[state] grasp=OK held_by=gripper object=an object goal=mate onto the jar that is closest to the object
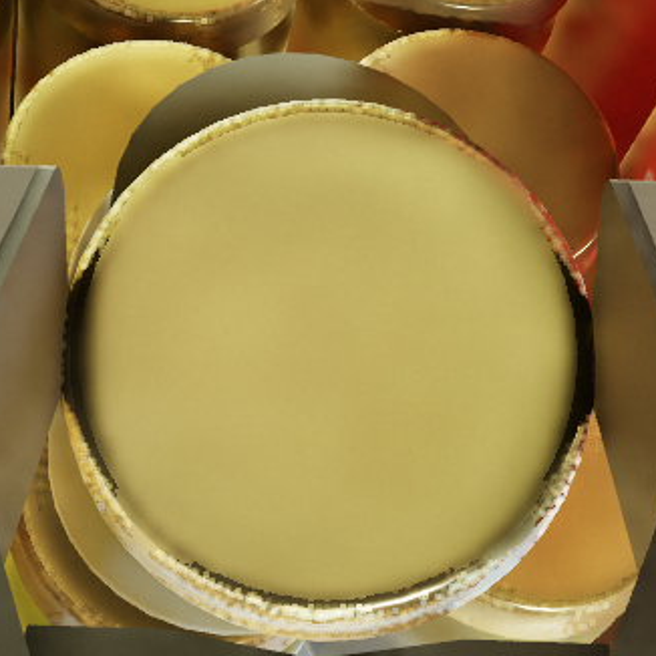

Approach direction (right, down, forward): [-0.15, 0.51, 0.85]
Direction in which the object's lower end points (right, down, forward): [0.02, 0.34, 0.94]

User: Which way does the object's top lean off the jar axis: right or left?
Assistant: Left

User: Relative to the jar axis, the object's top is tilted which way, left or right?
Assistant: Left
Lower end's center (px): (326, 370)

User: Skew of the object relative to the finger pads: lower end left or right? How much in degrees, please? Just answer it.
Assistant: 0 deg

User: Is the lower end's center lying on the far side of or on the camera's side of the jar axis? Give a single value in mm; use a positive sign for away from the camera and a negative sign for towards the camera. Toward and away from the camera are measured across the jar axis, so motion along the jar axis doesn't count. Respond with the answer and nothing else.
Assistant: -19.8
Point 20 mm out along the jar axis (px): (347, 118)
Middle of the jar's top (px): (313, 218)
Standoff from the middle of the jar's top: 7.0 mm

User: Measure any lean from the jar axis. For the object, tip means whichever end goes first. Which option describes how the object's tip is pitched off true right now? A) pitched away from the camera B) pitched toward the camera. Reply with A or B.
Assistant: A
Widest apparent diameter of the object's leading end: 526 px
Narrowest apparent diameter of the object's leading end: 512 px
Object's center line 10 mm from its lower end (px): (327, 345)
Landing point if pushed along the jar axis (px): (314, 399)
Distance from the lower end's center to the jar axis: 20.9 mm
